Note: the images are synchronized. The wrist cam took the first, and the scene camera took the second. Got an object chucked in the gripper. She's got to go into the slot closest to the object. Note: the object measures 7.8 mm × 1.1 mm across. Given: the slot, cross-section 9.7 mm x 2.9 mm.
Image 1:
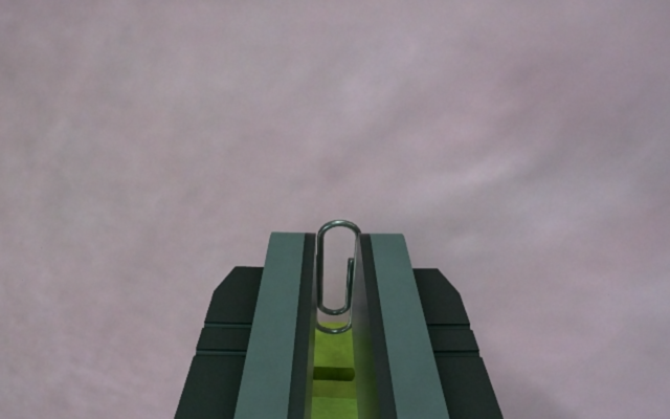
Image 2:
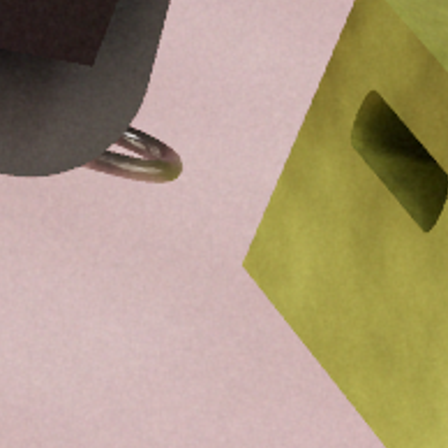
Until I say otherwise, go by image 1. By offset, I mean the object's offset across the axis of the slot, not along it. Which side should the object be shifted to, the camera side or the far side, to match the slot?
The camera side, 2 mm.

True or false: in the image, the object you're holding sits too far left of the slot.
False

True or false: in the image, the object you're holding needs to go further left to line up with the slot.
True

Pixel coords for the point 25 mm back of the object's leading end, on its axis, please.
[336, 237]

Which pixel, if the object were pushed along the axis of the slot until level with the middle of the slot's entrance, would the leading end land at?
[341, 359]

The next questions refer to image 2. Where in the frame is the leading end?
[180, 165]

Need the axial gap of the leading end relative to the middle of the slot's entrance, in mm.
9 mm

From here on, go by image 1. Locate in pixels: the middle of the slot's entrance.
[331, 373]

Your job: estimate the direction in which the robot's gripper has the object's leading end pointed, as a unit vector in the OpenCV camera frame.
[-0.03, 0.77, 0.64]

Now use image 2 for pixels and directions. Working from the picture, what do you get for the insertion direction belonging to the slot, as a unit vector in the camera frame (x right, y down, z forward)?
[0.84, 0.21, 0.51]

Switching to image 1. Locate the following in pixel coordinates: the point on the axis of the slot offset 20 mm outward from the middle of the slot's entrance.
[307, 311]

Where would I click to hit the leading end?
[332, 333]

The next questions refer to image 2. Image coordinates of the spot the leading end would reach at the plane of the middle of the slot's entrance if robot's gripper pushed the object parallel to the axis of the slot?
[358, 202]

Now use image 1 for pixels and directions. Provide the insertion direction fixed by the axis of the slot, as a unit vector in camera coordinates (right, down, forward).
[0.20, 0.76, 0.62]

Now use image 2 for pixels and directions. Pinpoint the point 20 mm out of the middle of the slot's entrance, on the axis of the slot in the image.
[11, 77]

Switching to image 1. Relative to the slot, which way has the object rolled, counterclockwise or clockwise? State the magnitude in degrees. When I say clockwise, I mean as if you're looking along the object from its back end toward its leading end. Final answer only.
counterclockwise, 9°

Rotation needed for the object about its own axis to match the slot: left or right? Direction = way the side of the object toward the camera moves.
left

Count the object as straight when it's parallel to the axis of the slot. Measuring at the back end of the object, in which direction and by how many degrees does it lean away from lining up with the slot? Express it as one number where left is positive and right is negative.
-12°

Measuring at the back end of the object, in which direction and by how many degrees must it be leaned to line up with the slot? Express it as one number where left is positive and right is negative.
+12°

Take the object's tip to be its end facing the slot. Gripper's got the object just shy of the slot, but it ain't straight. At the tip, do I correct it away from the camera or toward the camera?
Toward

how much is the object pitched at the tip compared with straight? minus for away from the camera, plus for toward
-5°

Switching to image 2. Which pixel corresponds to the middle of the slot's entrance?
[399, 160]

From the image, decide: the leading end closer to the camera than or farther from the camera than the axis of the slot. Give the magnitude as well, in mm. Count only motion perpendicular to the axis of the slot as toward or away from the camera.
farther, 3 mm

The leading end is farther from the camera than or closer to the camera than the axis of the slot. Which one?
farther
